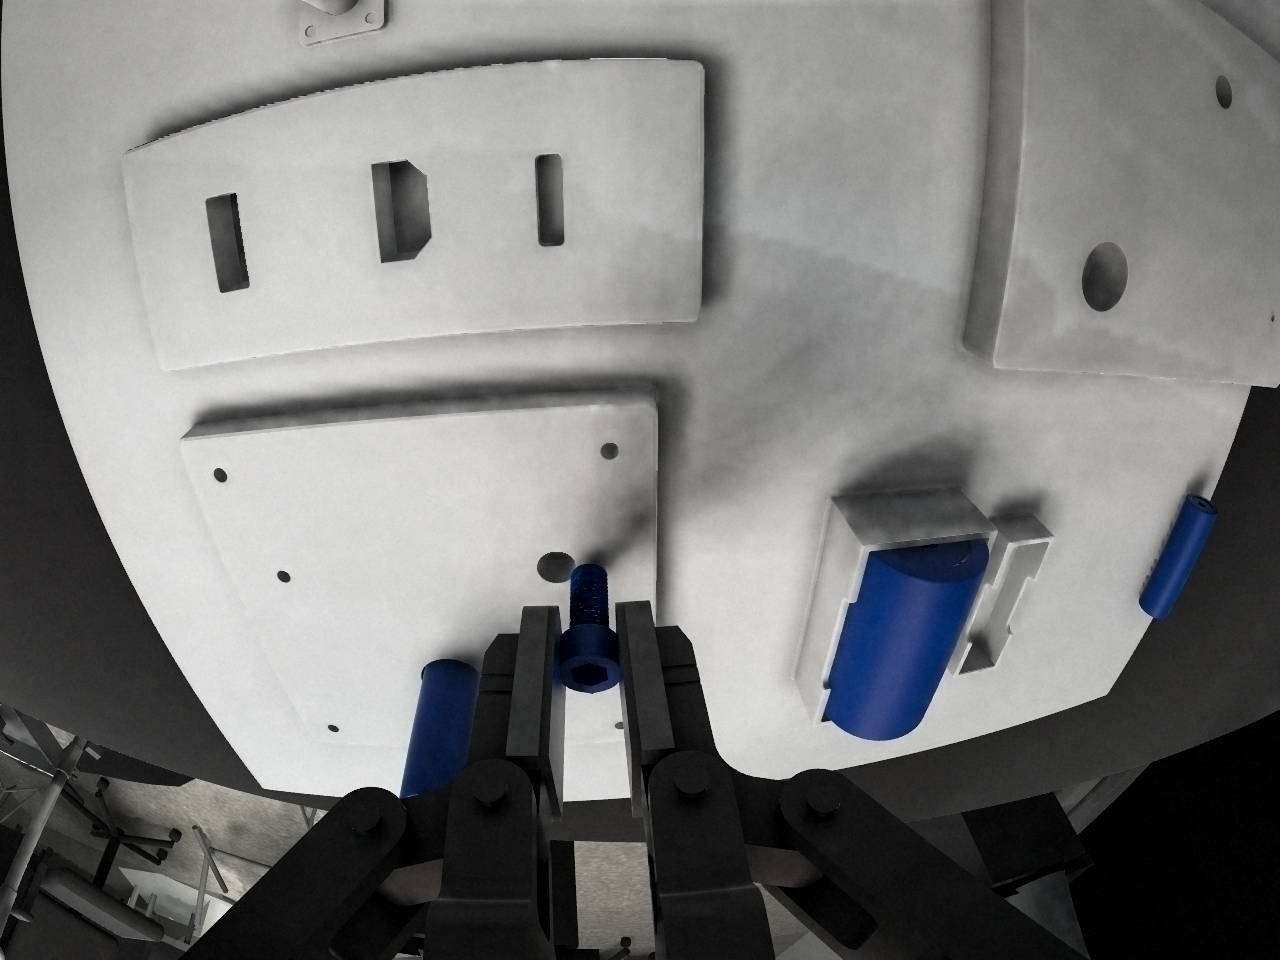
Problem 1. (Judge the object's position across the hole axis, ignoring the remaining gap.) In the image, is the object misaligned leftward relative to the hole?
No
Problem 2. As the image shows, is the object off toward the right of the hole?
Yes
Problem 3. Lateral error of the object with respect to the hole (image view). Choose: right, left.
Right
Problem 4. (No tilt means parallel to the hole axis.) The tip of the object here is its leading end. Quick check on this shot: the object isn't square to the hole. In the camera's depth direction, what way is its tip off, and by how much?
Toward the camera, 5°
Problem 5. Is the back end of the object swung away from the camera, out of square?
Yes
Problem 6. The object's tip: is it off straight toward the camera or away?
Toward, by 5°.
